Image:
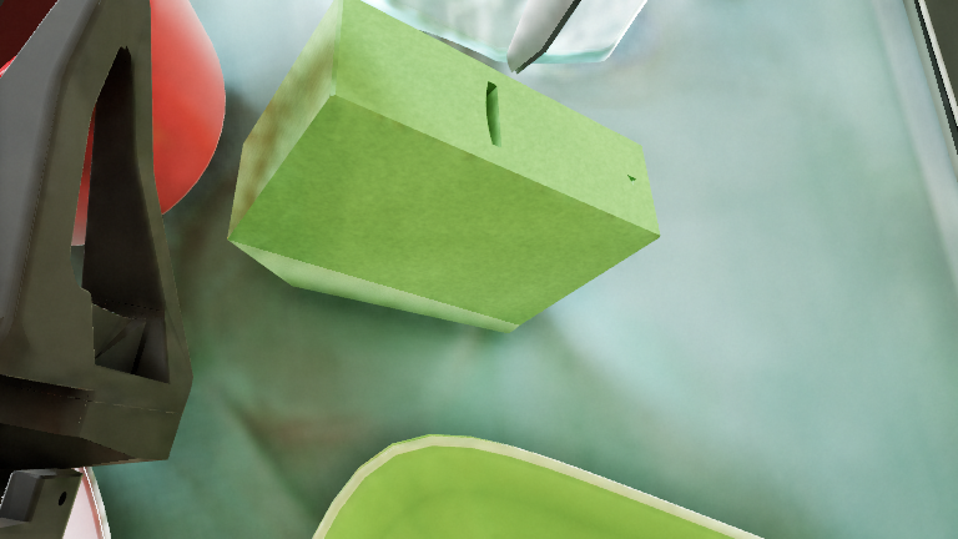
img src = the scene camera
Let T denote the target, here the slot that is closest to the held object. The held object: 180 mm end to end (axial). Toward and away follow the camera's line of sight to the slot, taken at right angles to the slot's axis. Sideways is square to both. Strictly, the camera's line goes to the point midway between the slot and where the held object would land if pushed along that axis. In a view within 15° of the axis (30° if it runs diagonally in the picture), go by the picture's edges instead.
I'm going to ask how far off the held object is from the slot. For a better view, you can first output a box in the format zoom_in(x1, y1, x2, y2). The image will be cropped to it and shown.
zoom_in(370, 0, 540, 170)
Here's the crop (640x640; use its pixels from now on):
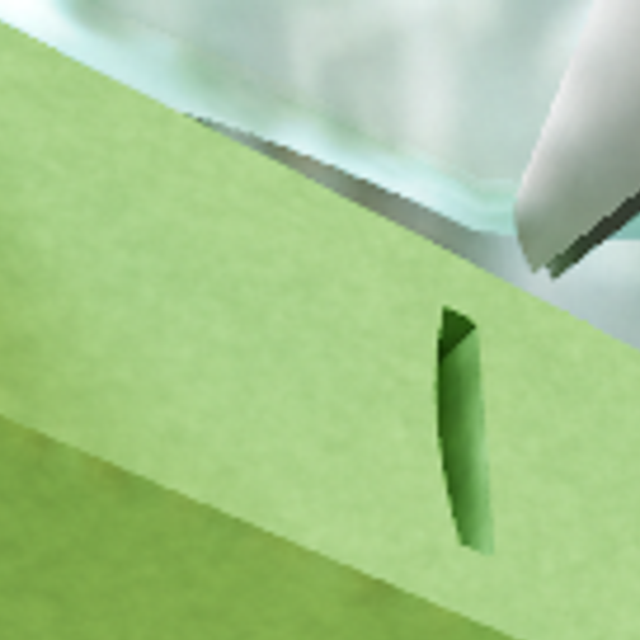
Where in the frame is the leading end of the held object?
[530, 231]
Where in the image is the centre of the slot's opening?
[461, 425]
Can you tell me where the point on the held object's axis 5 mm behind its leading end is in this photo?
[585, 146]
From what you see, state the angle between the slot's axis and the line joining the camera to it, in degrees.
56 deg
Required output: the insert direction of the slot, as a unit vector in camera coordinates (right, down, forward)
[-0.58, 0.44, 0.68]
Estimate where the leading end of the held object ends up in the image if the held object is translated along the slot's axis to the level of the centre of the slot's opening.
[359, 411]
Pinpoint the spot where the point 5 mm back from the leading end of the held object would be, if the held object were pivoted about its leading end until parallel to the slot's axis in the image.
[600, 157]
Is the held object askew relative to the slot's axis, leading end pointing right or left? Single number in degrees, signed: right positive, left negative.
9
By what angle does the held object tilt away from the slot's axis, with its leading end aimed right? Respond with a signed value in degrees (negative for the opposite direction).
9
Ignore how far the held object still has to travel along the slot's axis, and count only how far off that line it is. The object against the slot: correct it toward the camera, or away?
away
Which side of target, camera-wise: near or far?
Near.
